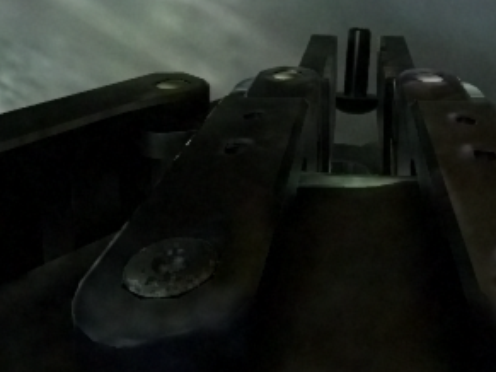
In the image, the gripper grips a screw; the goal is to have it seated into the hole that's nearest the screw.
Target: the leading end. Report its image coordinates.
(353, 112)

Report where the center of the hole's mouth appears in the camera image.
(340, 175)

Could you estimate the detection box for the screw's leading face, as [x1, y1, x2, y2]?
[331, 108, 376, 116]

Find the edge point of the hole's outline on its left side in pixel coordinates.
(309, 172)

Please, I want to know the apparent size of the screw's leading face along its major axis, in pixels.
45 px

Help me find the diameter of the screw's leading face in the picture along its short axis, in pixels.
7 px

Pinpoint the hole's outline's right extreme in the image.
(371, 177)

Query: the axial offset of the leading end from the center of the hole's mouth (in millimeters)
16.9 mm

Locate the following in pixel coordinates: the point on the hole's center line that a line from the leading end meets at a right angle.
(344, 112)

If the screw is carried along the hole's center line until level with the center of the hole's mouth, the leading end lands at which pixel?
(349, 175)

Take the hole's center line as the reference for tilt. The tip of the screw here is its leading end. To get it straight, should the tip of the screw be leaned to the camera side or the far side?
Lean it 10° to the far side.

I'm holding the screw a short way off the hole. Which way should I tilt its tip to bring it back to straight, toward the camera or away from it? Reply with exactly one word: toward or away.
away

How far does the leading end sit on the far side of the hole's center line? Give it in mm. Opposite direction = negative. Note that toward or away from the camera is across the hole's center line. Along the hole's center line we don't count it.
0.2
